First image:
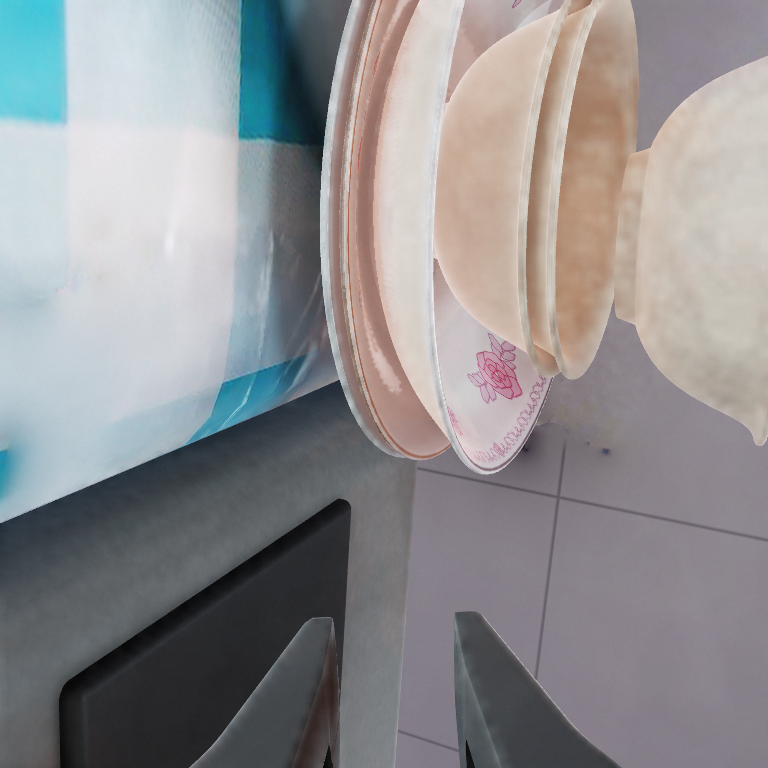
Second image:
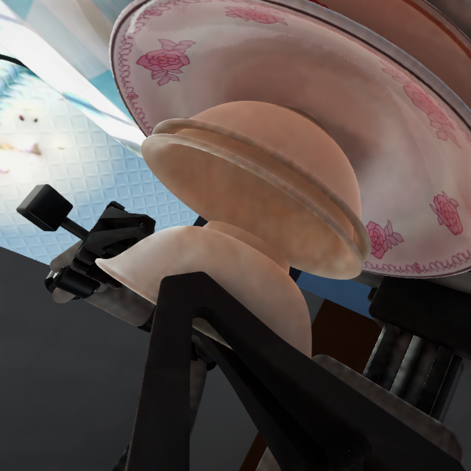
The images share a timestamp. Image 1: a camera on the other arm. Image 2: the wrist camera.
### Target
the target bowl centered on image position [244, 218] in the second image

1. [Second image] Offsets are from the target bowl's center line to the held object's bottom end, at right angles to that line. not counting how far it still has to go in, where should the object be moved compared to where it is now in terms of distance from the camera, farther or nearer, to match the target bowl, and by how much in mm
nearer, 11.3 mm
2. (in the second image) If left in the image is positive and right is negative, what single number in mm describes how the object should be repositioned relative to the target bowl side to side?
+8.6 mm
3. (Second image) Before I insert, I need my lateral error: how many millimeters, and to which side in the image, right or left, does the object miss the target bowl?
8.6 mm, right
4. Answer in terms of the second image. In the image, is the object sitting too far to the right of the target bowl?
Yes
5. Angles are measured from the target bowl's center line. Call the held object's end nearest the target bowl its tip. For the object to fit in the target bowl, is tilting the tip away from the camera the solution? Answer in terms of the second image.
No
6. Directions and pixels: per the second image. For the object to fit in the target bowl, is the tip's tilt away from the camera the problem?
Yes
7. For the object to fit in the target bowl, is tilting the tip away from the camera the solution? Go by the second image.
No
